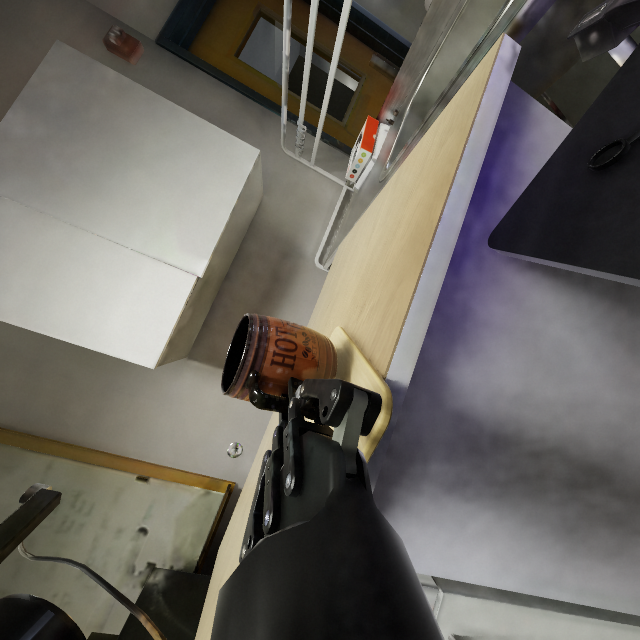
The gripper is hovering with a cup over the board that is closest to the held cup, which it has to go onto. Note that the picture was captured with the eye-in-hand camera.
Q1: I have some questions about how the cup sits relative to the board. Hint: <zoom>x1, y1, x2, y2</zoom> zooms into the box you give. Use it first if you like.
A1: <zoom>180, 240, 570, 630</zoom>
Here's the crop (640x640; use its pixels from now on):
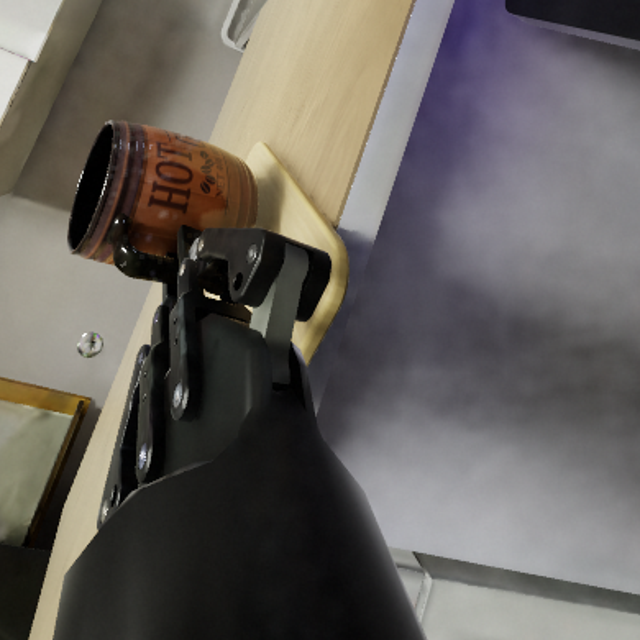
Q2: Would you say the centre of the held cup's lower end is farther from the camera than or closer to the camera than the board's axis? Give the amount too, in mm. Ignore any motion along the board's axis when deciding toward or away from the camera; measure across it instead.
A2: Unclear from this view: somewhere between 28 mm closer and 11 mm closer. A closer look or another angle would help.
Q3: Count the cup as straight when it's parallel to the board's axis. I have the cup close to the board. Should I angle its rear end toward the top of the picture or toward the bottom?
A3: Top
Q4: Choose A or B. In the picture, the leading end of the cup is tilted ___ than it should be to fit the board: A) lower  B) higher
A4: B
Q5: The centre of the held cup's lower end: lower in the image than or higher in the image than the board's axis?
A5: higher
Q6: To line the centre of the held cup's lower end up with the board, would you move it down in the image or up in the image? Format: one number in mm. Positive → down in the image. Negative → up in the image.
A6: 24
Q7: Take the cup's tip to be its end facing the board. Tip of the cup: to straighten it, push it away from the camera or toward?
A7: Toward
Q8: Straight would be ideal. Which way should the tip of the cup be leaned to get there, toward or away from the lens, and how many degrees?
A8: Toward the lens, 20°
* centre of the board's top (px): (244, 250)
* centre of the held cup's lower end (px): (224, 211)
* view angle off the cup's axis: 56°
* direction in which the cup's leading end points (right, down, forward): [0.80, 0.32, 0.51]
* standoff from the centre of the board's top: 32 mm
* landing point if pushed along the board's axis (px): (260, 224)
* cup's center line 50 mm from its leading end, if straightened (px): (164, 189)
